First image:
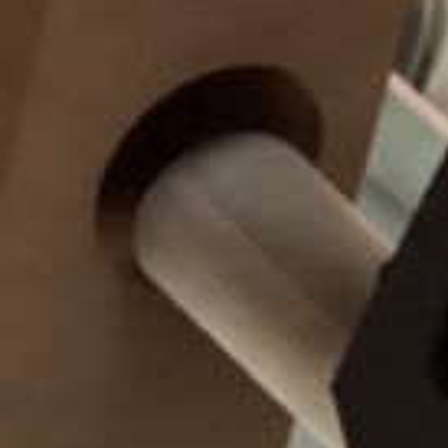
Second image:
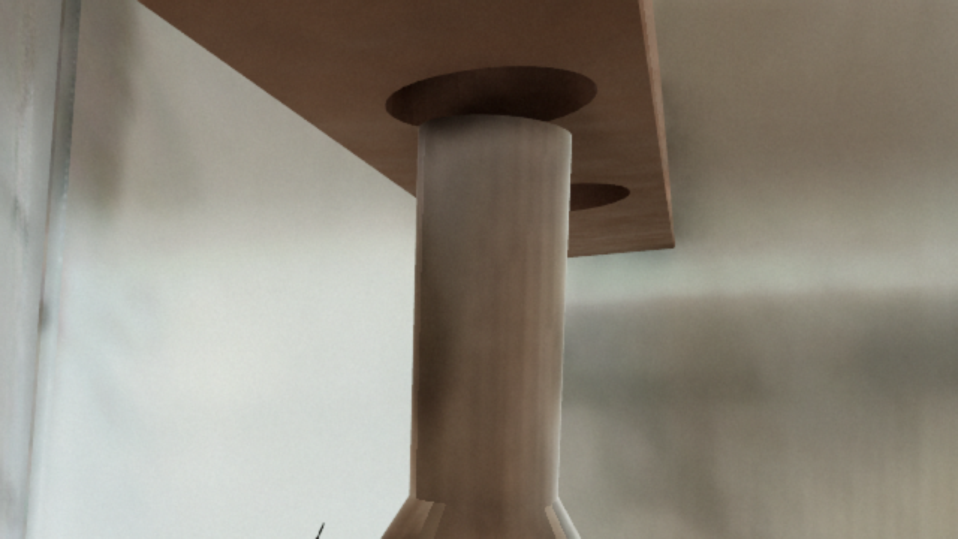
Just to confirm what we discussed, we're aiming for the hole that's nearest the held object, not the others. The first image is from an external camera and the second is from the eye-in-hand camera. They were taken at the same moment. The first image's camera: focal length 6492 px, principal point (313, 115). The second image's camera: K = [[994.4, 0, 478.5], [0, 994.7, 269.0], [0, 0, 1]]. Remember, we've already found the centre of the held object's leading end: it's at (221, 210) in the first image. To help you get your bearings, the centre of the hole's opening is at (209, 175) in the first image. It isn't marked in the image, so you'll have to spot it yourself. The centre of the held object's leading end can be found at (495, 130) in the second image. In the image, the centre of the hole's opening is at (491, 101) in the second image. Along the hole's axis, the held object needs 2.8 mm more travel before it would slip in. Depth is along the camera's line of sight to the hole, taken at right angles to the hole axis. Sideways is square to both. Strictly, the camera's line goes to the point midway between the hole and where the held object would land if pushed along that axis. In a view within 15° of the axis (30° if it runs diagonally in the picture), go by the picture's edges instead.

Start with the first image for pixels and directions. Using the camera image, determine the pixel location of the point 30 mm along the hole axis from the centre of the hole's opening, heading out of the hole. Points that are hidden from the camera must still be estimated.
(406, 359)
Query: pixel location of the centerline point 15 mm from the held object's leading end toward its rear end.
(300, 299)
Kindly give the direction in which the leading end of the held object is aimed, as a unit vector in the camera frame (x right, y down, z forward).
[-0.45, -0.48, 0.75]
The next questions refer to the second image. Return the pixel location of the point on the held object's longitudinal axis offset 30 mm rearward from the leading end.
(476, 406)
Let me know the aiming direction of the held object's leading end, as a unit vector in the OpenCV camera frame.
[0.07, -0.99, 0.13]
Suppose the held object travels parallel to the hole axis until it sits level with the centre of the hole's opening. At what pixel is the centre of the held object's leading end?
(493, 106)
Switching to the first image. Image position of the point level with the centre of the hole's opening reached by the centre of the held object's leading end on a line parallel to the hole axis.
(203, 194)
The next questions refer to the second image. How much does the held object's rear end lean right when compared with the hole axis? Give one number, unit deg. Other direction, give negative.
-7
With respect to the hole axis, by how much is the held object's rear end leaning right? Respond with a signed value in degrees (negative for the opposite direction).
-7
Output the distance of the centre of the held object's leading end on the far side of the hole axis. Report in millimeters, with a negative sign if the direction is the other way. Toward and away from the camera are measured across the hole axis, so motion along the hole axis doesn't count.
1.8
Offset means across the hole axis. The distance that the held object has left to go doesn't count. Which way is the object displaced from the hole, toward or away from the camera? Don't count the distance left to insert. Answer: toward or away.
away
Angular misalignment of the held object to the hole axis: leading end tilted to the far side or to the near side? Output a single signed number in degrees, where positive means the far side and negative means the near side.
0
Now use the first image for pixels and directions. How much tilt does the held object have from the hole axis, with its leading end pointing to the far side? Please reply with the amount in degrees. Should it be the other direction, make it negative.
6
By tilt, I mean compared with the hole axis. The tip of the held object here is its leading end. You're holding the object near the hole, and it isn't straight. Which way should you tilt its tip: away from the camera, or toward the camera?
toward
